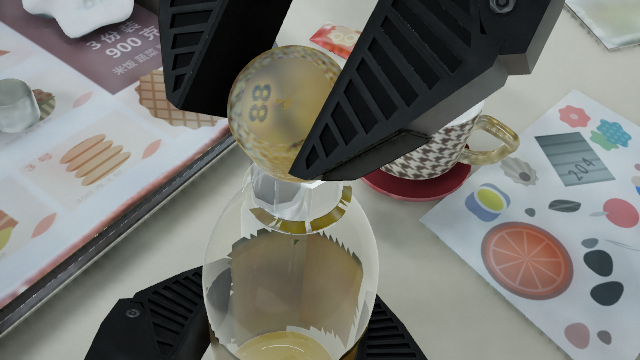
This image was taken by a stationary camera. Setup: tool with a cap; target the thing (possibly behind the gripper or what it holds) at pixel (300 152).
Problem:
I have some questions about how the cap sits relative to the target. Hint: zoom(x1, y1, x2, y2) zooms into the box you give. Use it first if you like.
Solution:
zoom(180, 10, 380, 210)
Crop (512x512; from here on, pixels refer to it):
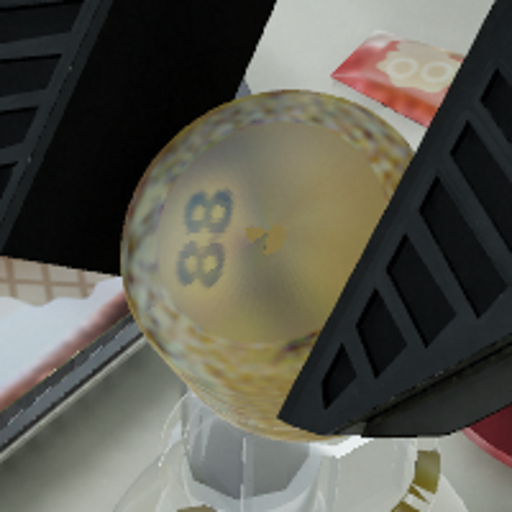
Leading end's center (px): (314, 297)
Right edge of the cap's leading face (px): (465, 295)
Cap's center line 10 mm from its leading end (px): (289, 259)
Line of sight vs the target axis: 43°
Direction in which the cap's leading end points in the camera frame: [0.21, 0.28, 0.94]
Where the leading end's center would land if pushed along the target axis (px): (309, 362)

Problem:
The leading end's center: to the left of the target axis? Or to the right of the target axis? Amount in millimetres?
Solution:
0 mm

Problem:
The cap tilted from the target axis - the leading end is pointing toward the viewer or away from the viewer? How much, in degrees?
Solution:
24° away
